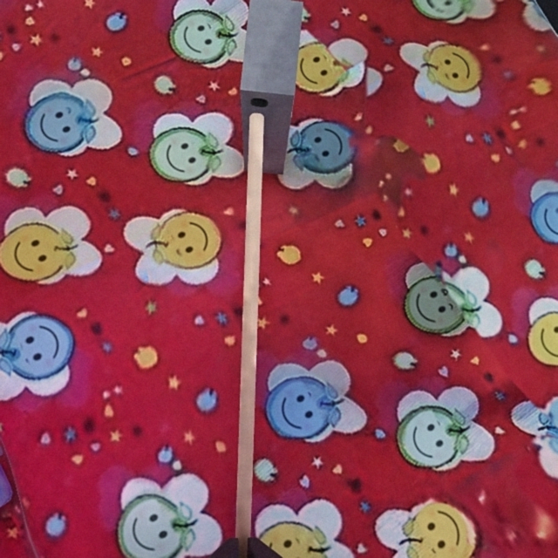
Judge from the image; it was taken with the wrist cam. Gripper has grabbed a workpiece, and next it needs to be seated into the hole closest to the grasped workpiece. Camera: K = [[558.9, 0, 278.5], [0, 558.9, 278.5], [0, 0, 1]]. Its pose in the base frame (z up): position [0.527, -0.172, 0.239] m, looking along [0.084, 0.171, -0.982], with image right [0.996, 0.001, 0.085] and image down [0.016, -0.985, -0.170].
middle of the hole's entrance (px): (259, 102)
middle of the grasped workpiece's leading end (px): (256, 115)
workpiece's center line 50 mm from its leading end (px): (251, 264)
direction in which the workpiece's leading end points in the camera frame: [0.02, -0.98, 0.18]
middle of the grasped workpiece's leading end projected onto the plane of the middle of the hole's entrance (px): (258, 99)
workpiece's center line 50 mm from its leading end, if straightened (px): (241, 263)

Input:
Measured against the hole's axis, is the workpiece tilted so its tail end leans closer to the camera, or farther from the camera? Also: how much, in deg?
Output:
closer, 0.5 degrees

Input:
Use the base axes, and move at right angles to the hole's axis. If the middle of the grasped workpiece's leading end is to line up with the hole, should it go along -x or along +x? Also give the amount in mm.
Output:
+x, 0.3 mm

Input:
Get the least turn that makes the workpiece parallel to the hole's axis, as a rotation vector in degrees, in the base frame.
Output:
[0, 0, -4]

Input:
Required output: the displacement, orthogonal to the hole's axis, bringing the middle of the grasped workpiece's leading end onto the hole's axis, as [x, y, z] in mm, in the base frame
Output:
[0.3, 0.0, -2.3]

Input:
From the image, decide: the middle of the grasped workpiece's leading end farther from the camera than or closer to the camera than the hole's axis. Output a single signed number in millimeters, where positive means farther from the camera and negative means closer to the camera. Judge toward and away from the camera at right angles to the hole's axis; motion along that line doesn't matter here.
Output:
-2.3

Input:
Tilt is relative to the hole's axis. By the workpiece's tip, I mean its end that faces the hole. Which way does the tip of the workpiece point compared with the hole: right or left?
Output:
Left

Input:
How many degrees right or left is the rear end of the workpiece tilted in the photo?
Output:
3.8° right.
